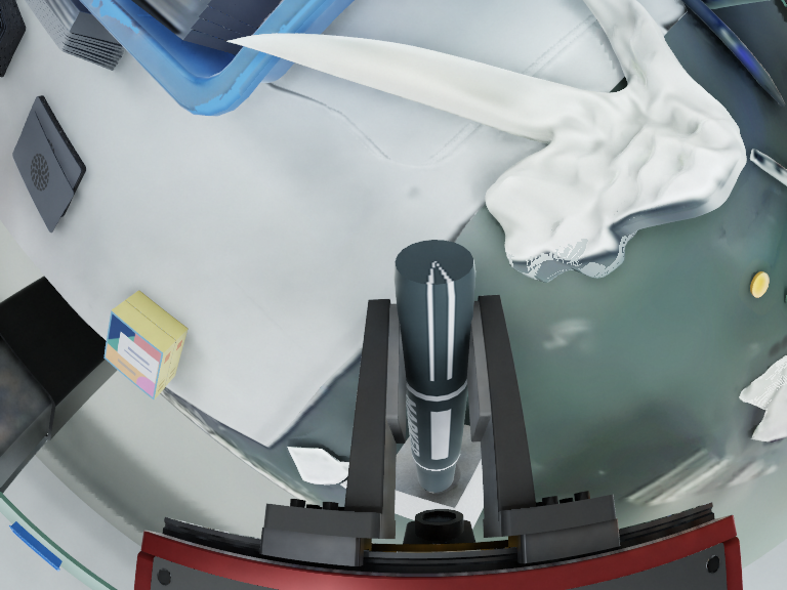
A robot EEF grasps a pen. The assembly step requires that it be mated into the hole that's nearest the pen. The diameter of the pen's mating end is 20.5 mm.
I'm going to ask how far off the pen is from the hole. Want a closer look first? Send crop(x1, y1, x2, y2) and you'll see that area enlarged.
crop(300, 350, 490, 540)
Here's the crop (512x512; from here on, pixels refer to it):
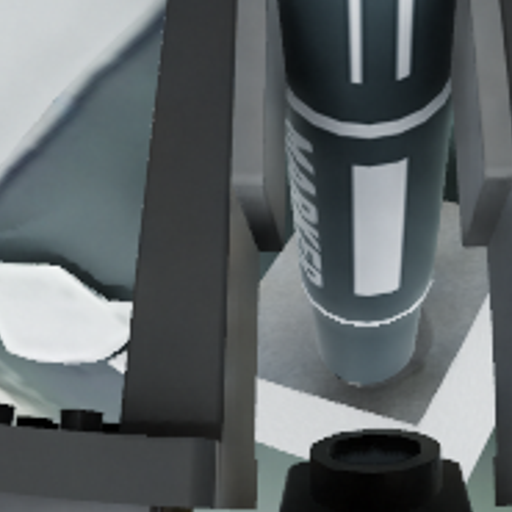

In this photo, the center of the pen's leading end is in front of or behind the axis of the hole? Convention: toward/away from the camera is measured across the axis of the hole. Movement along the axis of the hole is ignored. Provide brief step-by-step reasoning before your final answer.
Leading end at (366, 339), hole at (378, 341)
Gap along the axis ≈ 9.1 mm
Pushed straight in, it lands at (377, 363)
Its miss has a component of 20.4 px toward the viewer
Scale that way ≈ 3.57 px/mm
Offset = 20.4 / 3.57 = 5.7 mm
=> In front

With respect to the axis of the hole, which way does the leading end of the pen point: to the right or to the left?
Left

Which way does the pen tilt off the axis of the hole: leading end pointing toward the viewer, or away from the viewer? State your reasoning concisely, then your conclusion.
Leading end at (366, 339)
50 mm back along its center line: (367, 221)
If it were straight, that would be at (290, 170)
The difference has a component of 62.8 px toward the viewer
At about 3.94 px/mm, that's 62.8 / 3.94 = 15.9 mm
Its back end leans asin(15.9 / 50) = 19° that way, so its leading end points away from the viewer
=> Away

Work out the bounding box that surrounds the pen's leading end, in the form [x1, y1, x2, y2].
[316, 295, 415, 384]

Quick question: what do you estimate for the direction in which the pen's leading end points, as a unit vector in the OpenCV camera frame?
[0.09, 0.77, 0.64]

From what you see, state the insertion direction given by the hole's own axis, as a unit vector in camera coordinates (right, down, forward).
[0.33, 0.87, 0.38]

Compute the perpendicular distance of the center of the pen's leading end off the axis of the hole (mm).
6.1
